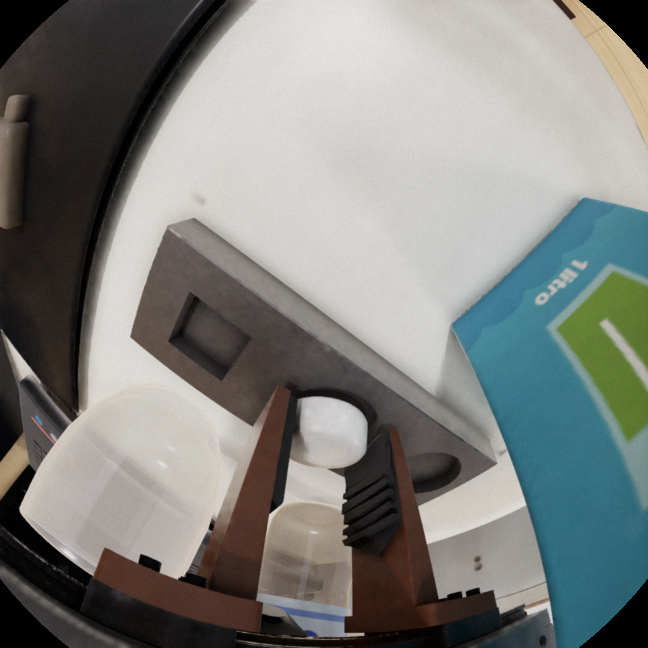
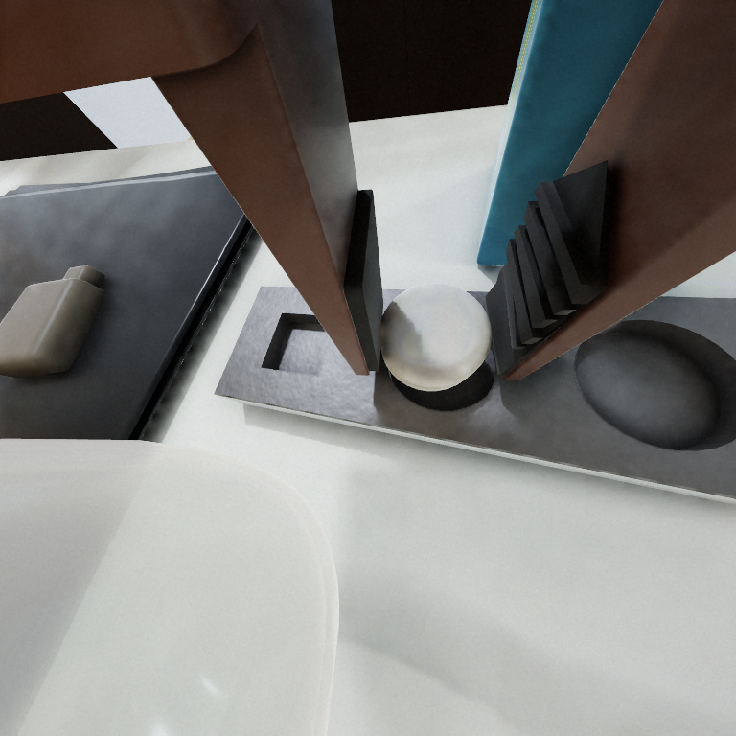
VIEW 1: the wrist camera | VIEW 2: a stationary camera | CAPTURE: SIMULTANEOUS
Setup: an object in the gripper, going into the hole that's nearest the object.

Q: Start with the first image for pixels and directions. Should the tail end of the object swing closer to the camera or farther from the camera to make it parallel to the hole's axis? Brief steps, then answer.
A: Leading end at (323, 422)
10 mm back along its center line: (320, 446)
If it were straight, that would be at (319, 443)
The difference has a component of 2.8 px farther from the camera
At about 1.74 px/mm, that's 2.8 / 1.74 = 1.6 mm
Its tail end leans asin(1.6 / 10) = 9° that way, so its leading end points closer to the camera
Answer: Closer
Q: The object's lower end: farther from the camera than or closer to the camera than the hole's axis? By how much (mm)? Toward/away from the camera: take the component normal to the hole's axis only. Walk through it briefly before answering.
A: The first image: leading end at (323, 422), hole at (330, 423)
The second image: leading end at (429, 343), hole at (441, 356)
Let g be the gap along the axis, d the offset away from the first image's camera, and s the offset to the right in the first image
s ≈ -2.5 mm
In the first image it looks 0.0 mm out along the axis: 0.74 g + 0.67 d + 0.01 s = 0.0
In the second image it looks 3.7 mm out along the axis: 0.41 g - 0.77 d + 0.49 s = 3.7
Solving: g = 3.9 mm, d = -4.3 mm
Answer: Closer, 4.3 mm
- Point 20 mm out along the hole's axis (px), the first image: (323, 465)
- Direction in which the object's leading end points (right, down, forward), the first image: [0.11, -0.60, 0.79]
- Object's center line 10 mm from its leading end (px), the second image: (433, 332)
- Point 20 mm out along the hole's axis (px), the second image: (445, 325)
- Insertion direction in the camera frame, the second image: [0.22, 0.36, 0.91]
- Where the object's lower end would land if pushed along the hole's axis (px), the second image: (428, 349)
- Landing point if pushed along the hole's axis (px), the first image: (325, 415)
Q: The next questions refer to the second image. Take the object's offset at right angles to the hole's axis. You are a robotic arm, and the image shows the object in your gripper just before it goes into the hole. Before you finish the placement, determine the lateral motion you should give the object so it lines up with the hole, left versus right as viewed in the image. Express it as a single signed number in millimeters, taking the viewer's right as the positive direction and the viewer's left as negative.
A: +4.3 mm
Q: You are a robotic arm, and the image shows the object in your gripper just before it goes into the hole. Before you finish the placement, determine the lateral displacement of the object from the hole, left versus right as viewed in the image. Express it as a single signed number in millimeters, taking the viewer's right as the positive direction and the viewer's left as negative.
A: -4.3 mm
